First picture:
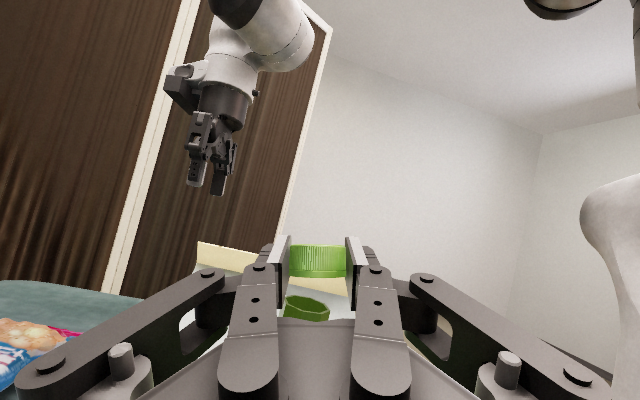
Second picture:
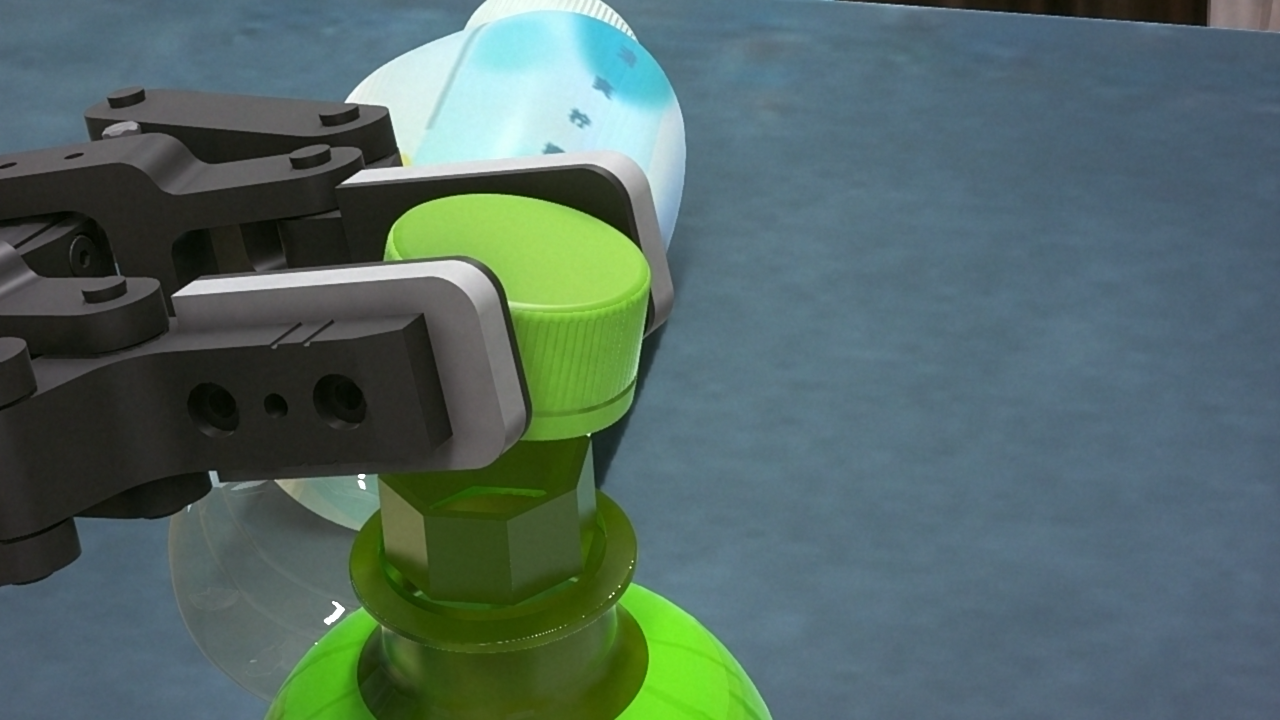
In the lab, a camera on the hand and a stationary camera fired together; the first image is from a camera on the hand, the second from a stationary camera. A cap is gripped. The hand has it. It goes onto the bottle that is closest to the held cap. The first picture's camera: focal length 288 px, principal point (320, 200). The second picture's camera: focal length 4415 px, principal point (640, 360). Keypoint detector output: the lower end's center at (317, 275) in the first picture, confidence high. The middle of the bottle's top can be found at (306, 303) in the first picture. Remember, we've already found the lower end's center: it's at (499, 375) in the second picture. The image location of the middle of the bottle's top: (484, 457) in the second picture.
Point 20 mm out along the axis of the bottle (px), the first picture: (316, 265)
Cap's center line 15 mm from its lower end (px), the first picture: (317, 246)
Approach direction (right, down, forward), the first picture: [-0.24, 0.97, -0.05]
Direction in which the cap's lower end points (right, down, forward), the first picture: [-0.02, 0.98, -0.18]
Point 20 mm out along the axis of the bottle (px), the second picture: (471, 313)
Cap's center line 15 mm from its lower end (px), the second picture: (520, 255)
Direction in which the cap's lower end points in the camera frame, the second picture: [-0.16, 0.88, 0.45]
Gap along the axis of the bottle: 14.1 mm
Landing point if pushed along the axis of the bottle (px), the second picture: (508, 475)
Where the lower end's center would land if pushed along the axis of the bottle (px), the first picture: (310, 302)
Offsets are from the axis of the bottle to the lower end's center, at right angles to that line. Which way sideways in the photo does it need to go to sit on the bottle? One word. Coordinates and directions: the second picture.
left
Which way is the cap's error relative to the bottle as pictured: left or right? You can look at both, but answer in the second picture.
Right
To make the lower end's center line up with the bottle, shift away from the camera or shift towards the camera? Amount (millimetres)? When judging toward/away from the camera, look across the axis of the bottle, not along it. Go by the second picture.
Away, 3.9 mm
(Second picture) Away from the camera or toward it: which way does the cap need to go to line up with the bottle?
away
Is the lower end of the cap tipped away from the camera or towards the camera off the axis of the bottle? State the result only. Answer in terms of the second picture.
Towards
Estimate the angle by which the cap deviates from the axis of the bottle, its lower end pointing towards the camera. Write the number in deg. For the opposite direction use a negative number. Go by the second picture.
+7
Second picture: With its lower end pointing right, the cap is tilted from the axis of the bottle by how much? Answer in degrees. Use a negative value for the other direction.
-13
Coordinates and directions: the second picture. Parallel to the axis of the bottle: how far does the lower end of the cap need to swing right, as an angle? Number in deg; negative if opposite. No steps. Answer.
+13
